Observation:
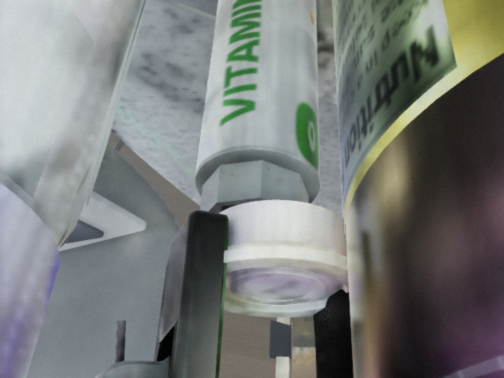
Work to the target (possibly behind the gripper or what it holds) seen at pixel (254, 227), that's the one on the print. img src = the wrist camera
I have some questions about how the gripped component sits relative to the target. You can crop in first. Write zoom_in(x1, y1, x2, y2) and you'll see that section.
zoom_in(180, 70, 440, 330)
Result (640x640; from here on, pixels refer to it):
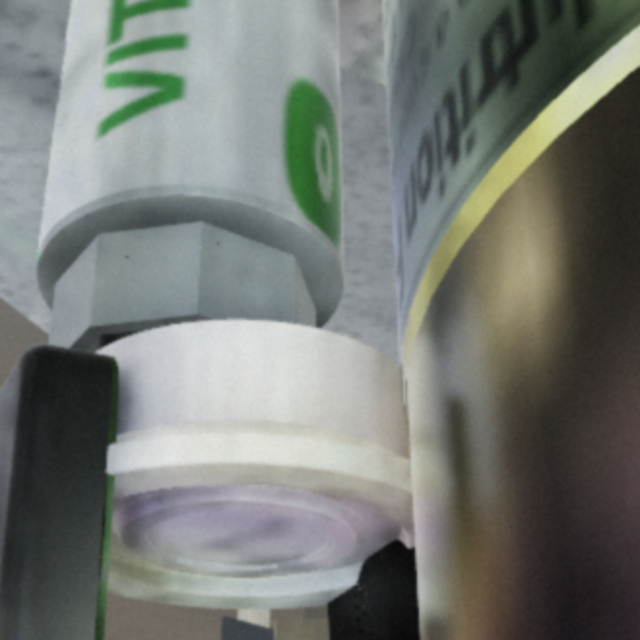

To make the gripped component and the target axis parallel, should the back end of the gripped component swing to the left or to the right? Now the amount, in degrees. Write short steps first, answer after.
Leading end at [239, 397]
10 mm back along its center line: [239, 511]
If it were straight, that would be at [235, 508]
The difference has a component of 3.3 px to the right
At about 12.6 px/mm, that's 3.3 / 12.6 = 0.3 mm
Its back end leans asin(0.3 / 10) = 2° that way, so its leading end points to the left
Final answer: 2 degrees left

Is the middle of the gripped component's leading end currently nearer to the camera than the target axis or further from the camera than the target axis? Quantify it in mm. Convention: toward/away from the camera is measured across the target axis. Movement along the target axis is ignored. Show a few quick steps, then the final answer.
Leading end at [239, 397], target at [181, 386]
Gap along the axis ≈ 2.9 mm
Pushed straight on, it lands at [239, 367]
Its miss has a component of 21.9 px nearer to the camera
Scale that way ≈ 5.77 px/mm
Offset = 21.9 / 5.77 = 3.8 mm
Final answer: 3.8 mm nearer

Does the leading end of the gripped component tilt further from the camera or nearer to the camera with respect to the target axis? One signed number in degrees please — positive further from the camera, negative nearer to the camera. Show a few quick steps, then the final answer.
Leading end at [239, 397]
10 mm back along its center line: [239, 511]
If it were straight, that would be at [235, 508]
The difference has a component of 3.0 px further from the camera
At about 5.19 px/mm, that's 3.0 / 5.19 = 0.6 mm
Its back end leans asin(0.6 / 10) = 3° that way, so its leading end points nearer to the camera
Final answer: -3

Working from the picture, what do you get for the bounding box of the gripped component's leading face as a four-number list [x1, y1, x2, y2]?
[67, 314, 412, 463]

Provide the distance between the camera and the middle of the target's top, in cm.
11.6 cm

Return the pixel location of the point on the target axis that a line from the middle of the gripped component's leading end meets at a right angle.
[179, 416]
